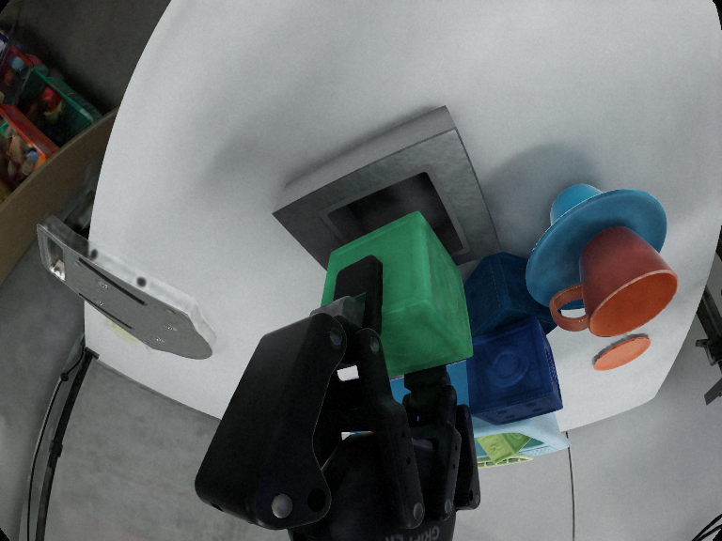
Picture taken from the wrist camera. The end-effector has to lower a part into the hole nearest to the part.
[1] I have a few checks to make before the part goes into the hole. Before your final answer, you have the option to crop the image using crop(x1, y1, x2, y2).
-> crop(270, 150, 550, 430)
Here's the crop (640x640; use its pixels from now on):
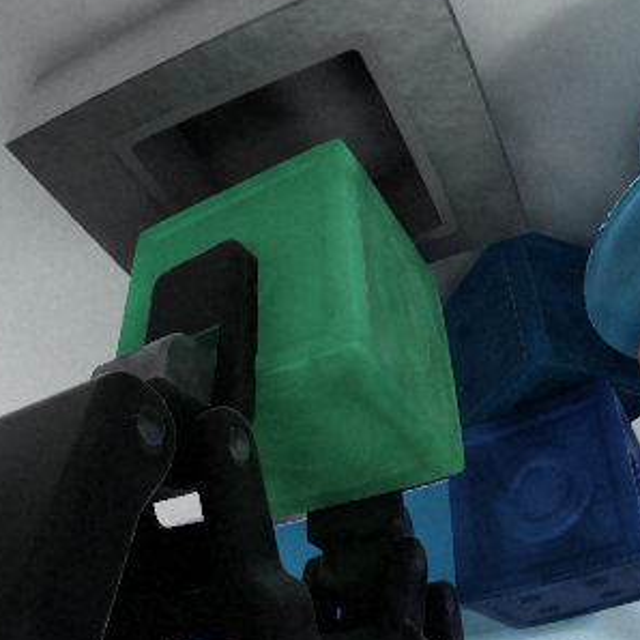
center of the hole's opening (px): [293, 186]
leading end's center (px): [293, 255]
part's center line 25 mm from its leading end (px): [295, 339]
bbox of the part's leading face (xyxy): [136, 131, 437, 346]
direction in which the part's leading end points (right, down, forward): [0.06, -0.74, 0.66]

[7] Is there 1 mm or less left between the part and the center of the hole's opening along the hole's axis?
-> no
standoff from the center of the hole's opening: 9.2 mm
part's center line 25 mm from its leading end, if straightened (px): [292, 339]
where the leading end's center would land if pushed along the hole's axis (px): [293, 228]

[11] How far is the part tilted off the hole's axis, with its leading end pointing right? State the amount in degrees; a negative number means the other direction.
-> -1

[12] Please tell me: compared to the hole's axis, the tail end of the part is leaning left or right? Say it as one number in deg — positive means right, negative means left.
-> 1

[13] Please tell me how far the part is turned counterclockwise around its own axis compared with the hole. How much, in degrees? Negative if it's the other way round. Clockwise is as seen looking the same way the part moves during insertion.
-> 4

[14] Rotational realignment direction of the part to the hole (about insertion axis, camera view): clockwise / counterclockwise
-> clockwise

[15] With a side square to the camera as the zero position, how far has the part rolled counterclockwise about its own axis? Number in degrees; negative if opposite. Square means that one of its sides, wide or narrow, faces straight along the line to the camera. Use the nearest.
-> 29

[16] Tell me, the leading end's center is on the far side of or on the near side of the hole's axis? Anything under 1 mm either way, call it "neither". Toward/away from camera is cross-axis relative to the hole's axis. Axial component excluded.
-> far side
